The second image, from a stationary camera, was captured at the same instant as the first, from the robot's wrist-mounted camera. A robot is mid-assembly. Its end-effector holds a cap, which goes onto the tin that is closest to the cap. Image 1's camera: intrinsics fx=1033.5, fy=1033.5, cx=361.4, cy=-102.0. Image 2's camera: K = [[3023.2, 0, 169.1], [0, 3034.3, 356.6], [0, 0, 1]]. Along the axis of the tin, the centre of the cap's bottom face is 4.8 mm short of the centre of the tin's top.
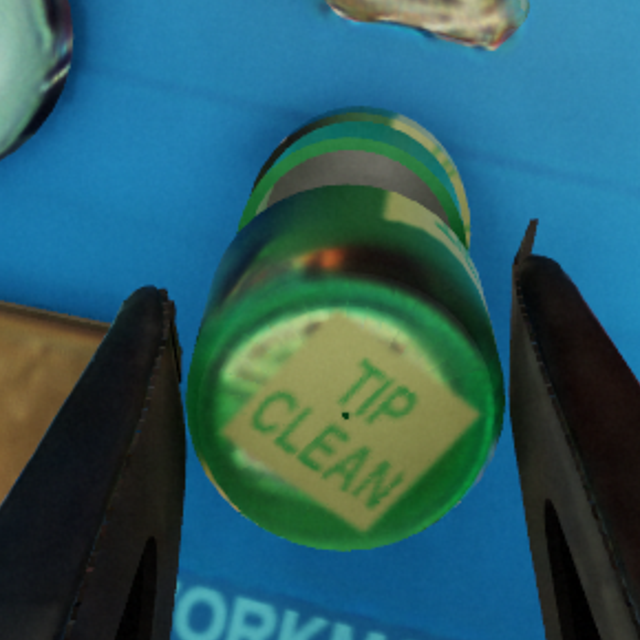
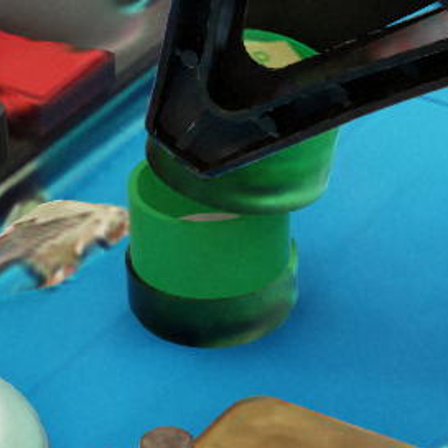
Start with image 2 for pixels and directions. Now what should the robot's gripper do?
Tilt the cap's rear end 12° left, pivoting on its leading end. Shift the cap 0.0047 m left and 0.0022 m away from the camera. Then guide it straight on.
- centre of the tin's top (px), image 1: (350, 256)
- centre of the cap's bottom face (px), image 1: (345, 318)
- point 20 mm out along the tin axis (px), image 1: (336, 313)
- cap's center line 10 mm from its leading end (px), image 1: (345, 371)
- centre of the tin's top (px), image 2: (208, 182)
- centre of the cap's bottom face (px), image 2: (237, 162)
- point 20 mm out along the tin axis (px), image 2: (204, 73)
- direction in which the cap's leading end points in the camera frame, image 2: [-0.16, 0.80, 0.58]
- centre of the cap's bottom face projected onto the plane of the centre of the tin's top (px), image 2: (237, 188)
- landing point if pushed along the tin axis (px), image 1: (348, 304)
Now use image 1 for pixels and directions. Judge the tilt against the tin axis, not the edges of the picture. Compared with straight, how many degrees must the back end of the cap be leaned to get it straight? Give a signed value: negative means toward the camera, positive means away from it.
-10°
